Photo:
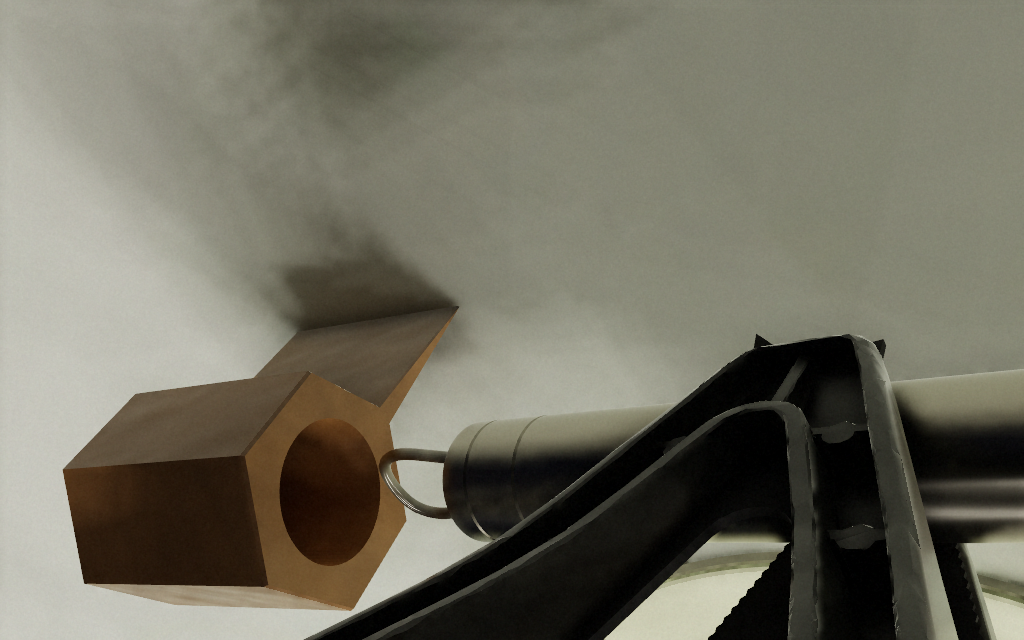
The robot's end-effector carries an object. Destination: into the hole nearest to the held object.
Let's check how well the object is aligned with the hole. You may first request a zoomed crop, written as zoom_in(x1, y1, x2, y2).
zoom_in(230, 80, 790, 640)
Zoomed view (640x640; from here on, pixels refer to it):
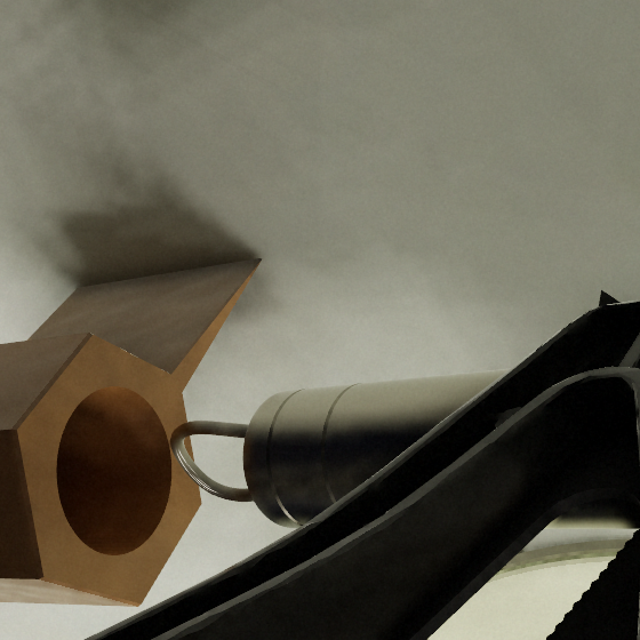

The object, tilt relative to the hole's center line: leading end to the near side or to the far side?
Far side

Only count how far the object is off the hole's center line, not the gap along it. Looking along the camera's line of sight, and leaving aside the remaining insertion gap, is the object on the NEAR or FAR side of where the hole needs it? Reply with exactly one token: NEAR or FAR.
FAR
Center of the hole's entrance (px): x=117, y=469
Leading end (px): x=182, y=463
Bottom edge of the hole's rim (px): x=119, y=555
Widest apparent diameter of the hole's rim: 169 px
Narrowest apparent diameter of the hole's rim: 115 px
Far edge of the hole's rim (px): x=171, y=467
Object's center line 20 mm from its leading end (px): x=308, y=457
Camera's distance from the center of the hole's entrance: 14.6 cm
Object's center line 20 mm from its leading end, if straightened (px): x=320, y=456
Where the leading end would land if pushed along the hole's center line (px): x=151, y=465
